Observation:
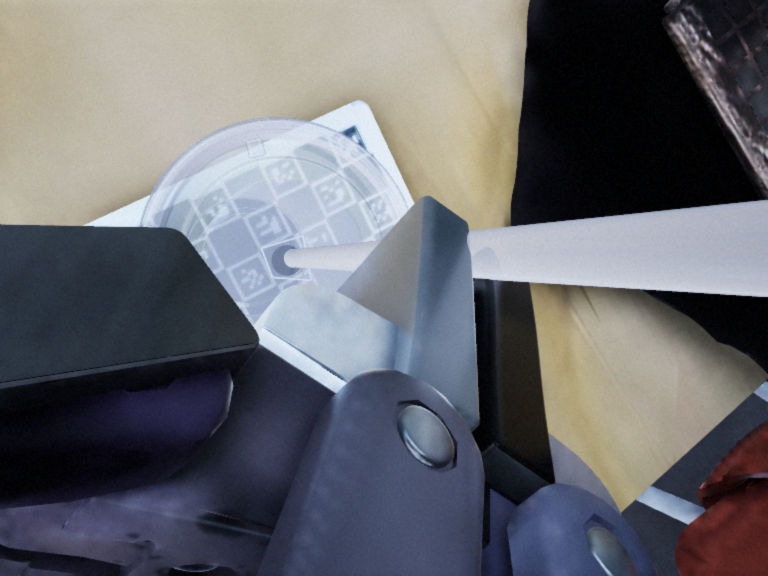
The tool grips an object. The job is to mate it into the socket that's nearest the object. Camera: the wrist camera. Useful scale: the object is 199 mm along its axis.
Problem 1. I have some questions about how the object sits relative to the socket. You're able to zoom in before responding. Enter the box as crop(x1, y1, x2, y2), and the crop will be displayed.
crop(240, 210, 340, 310)
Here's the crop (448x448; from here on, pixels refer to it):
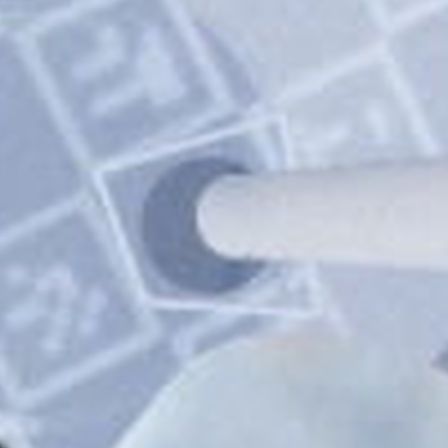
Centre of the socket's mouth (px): (230, 221)
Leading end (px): (238, 216)
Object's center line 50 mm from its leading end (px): (371, 213)
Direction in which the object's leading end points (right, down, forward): [-0.28, -0.04, 0.96]
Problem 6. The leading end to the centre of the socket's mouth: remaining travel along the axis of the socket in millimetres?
Unclear from nearly end-on: about 12 to 37 mm. A look from the side would settle it.
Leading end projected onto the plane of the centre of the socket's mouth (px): (196, 215)
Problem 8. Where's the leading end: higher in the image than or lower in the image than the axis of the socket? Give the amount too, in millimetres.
Higher, 0.5 mm
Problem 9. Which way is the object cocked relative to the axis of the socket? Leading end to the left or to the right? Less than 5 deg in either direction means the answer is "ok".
ok
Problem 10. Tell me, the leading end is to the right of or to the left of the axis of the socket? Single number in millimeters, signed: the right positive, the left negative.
-2.7
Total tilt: 1 deg
